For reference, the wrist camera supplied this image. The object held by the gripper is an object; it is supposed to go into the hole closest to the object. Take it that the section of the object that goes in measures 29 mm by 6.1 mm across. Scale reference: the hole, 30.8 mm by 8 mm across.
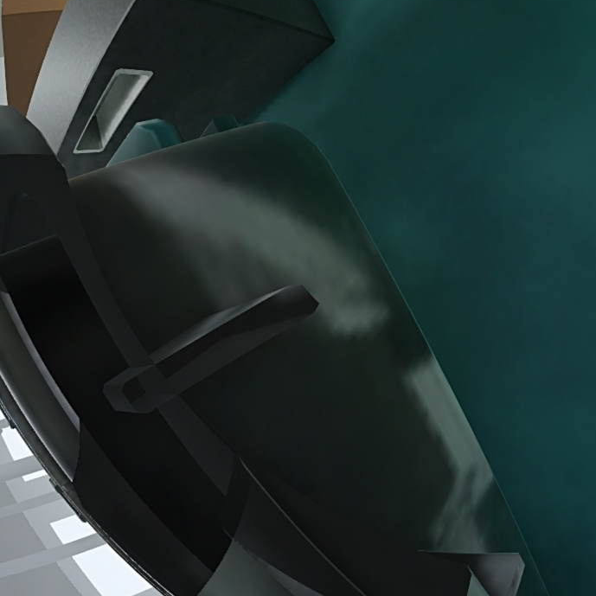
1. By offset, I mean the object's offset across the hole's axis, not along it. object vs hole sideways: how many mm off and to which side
2 mm, right

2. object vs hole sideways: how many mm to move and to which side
2 mm, left

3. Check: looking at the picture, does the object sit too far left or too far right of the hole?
Too far right

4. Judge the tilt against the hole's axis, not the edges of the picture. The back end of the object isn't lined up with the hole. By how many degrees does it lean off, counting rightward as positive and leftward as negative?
+10°

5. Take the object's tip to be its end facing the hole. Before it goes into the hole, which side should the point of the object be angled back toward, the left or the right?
It should be angled back toward the right.

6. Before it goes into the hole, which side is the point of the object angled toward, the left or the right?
It's angled toward the left.

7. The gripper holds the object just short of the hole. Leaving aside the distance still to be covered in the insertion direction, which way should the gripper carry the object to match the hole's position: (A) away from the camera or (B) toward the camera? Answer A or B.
A

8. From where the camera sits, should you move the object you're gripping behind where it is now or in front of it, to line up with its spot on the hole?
Behind

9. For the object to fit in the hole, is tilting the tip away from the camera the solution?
Yes

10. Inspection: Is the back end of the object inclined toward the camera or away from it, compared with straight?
The back end is inclined 6° away from the camera.
